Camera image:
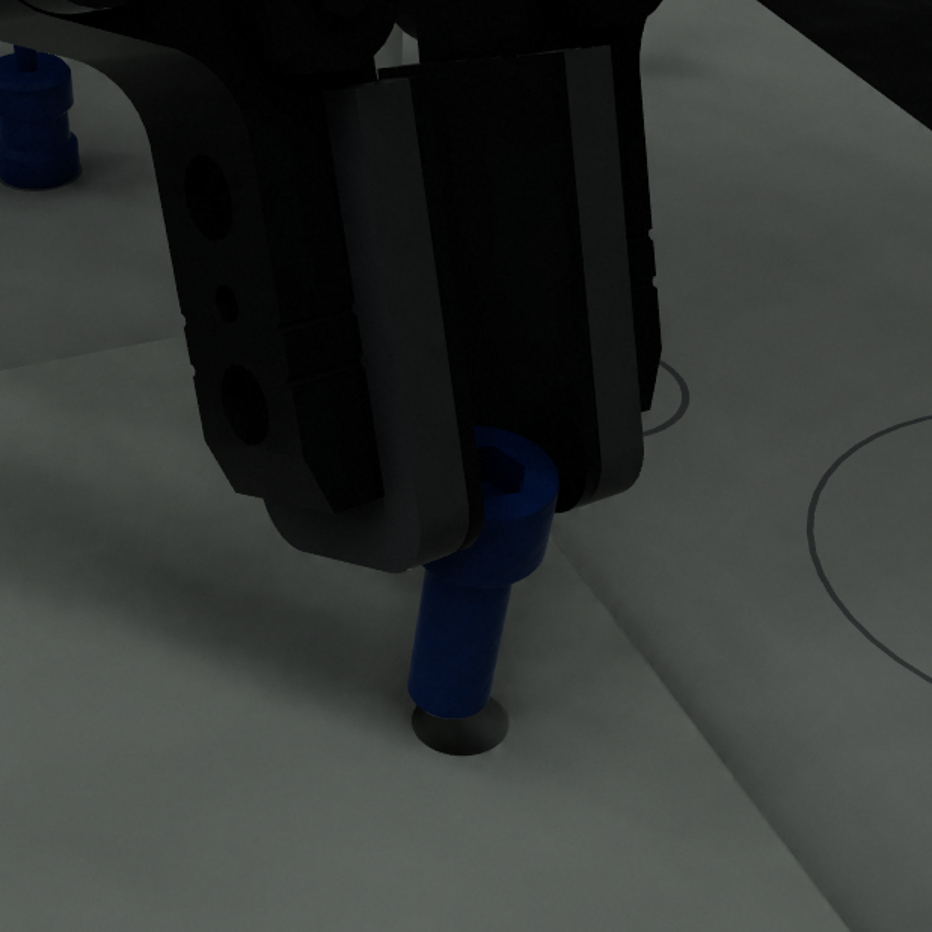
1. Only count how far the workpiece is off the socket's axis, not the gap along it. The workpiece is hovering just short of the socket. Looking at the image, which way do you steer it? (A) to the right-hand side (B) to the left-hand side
A
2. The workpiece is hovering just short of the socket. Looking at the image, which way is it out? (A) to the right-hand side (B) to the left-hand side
B
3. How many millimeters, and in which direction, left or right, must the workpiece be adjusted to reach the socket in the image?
1 mm, right
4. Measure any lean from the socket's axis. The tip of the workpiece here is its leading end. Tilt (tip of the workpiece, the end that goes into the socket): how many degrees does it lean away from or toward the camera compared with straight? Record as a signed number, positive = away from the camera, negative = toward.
4°
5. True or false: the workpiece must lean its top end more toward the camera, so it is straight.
False
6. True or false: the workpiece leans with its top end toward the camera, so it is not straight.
True
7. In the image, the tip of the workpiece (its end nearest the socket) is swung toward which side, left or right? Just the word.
left
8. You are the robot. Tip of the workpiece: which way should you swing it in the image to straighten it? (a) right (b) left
a
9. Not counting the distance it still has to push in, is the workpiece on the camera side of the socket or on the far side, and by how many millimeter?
On the far side, 1 mm.
